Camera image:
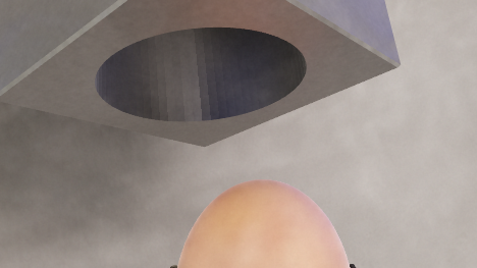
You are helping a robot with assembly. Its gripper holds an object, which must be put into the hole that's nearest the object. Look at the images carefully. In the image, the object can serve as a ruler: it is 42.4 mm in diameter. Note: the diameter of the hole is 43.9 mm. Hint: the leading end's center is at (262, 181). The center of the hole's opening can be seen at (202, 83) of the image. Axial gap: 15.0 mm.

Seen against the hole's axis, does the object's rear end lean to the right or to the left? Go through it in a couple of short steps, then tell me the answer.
Leading end at (262, 181)
20 mm back along its center line: (263, 262)
If it were straight, that would be at (272, 261)
The difference has a component of 9.5 px to the left
At about 4.14 px/mm, that's 9.5 / 4.14 = 2.3 mm
Its rear end leans asin(2.3 / 20) = 7° that way, so its leading end points to the right
Answer: Left
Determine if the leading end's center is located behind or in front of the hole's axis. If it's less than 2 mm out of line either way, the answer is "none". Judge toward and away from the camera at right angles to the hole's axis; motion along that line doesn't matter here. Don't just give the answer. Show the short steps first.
Leading end at (262, 181), hole at (202, 83)
Gap along the axis ≈ 15.0 mm
Pushed straight in, it lands at (254, 126)
Its miss has a component of 48.5 px away from the viewer
Scale that way ≈ 1.6 px/mm
Offset = 48.5 / 1.6 = 30.3 mm
Answer: Behind
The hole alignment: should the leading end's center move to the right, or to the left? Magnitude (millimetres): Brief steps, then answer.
Leading end at (262, 181), hole at (202, 83)
Gap along the axis ≈ 15.0 mm
Pushed straight in, it lands at (254, 126)
Its miss has a component of 46.0 px to the right
Scale that way ≈ 4.2 px/mm
Offset = 46.0 / 4.2 = 11.0 mm
Answer: 11.0 mm left
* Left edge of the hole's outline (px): (99, 95)
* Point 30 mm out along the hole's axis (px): (216, 225)
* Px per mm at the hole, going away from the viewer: 2.1
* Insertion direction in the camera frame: [-0.11, -0.93, 0.35]
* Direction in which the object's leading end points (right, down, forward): [0.00, -0.93, 0.36]
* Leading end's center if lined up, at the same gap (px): (209, 150)
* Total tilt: 7°
